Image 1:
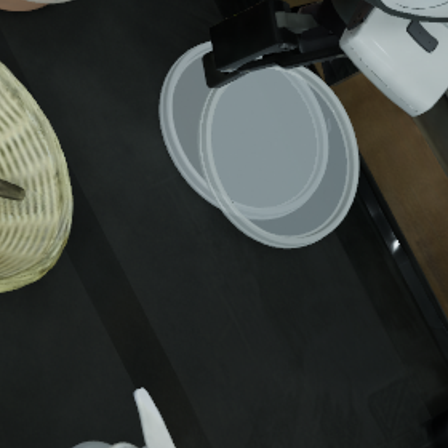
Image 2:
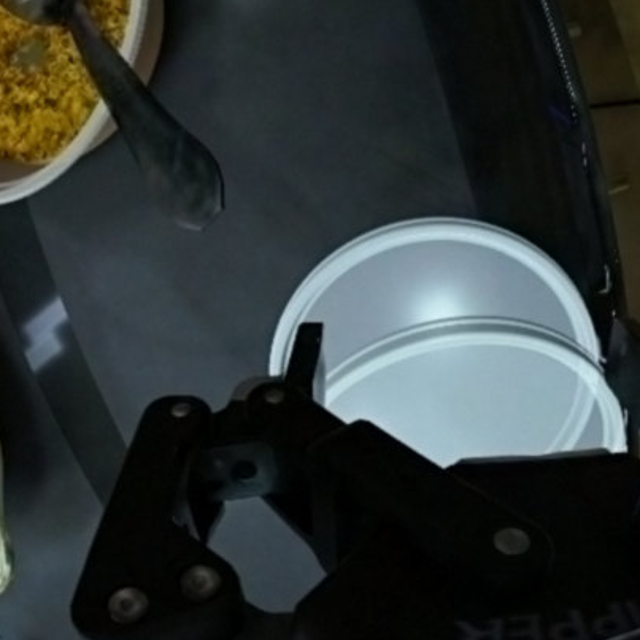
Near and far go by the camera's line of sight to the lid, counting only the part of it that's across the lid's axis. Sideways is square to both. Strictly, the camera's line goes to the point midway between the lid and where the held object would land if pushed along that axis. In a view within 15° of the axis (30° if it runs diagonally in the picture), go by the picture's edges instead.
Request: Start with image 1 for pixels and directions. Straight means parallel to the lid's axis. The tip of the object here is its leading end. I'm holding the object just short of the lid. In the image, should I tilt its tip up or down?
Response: Down
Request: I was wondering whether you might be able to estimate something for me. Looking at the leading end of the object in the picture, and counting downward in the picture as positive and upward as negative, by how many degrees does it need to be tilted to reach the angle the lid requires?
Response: +9°
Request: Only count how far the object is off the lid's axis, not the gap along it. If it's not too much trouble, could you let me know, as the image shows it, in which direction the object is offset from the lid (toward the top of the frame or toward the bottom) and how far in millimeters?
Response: Toward the bottom of the frame, 24.1 mm
